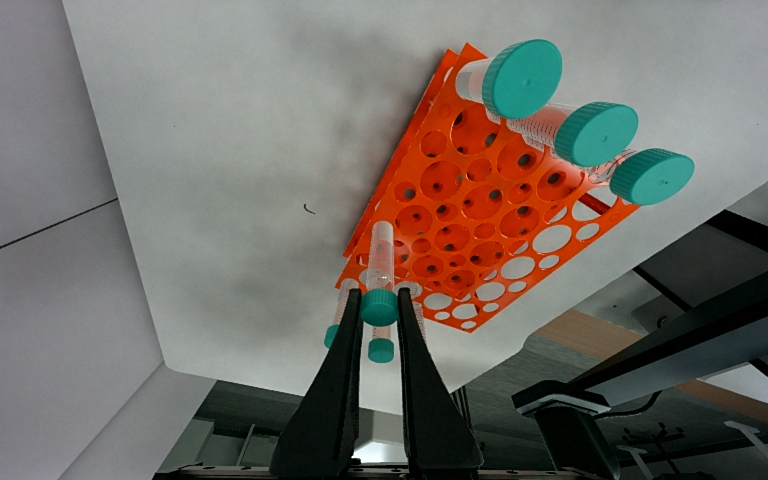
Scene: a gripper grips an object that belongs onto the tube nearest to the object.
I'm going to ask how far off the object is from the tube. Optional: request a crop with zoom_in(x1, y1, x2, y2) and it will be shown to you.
zoom_in(330, 250, 430, 350)
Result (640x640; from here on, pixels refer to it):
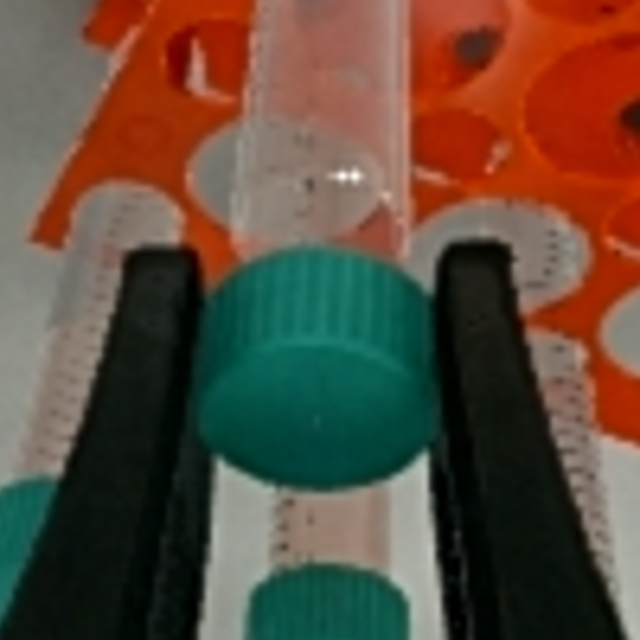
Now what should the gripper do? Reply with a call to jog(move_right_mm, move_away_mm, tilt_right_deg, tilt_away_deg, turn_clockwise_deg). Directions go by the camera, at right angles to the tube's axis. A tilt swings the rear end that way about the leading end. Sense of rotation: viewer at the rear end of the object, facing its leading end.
jog(-0.5, -5.6, 0, 1, 0)
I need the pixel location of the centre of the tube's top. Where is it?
[320, 234]
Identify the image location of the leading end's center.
[321, 324]
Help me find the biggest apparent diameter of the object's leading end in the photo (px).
237 px
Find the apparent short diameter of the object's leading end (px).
154 px
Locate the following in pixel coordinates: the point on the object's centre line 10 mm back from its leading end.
[315, 418]
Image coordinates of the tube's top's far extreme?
[317, 294]
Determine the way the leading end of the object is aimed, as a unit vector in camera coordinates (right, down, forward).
[0.03, -0.59, 0.81]
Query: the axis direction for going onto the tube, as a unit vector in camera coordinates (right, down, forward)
[0.03, -0.59, 0.80]
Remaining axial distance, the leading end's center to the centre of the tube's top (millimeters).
5.6 mm
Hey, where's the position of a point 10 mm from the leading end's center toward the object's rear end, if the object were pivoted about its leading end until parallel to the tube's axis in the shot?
[316, 419]
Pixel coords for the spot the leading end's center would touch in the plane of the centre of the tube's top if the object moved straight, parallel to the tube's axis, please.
[323, 275]
